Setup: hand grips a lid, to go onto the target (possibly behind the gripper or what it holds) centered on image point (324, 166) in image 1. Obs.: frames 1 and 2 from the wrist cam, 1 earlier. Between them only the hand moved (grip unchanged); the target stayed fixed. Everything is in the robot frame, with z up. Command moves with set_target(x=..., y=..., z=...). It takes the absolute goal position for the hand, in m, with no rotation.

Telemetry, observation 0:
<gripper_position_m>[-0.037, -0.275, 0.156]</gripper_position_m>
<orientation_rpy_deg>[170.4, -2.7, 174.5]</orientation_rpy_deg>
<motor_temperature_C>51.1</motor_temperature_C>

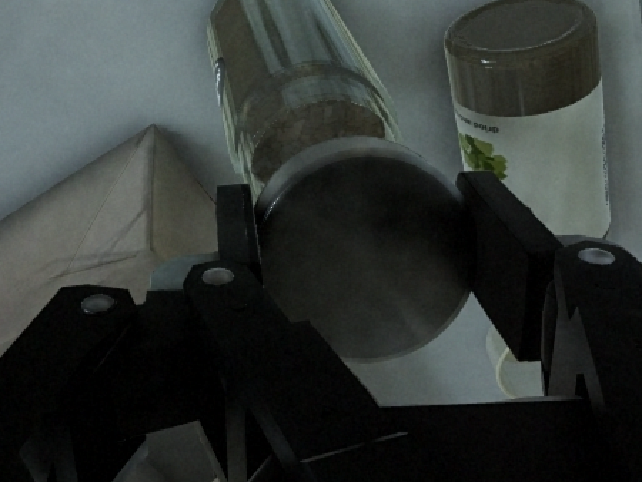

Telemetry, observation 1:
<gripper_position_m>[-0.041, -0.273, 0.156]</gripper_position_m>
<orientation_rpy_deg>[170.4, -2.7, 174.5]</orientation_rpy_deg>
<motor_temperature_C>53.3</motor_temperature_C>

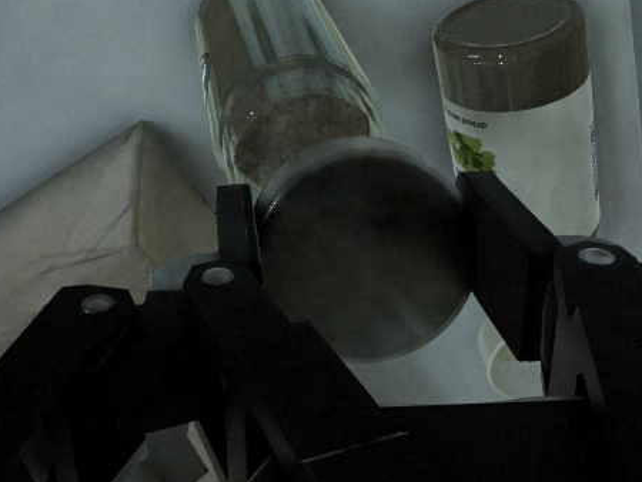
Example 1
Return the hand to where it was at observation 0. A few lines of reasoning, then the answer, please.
Now at [-0.041, -0.273, 0.156]
Move by [0.004, -0.002, 0.000]
x: -0.041 + 0.004 = -0.037
y: -0.273 - 0.002 = -0.275
z: 0.156 + 0.000 = 0.156
Answer: set_target(x=-0.037, y=-0.275, z=0.156)
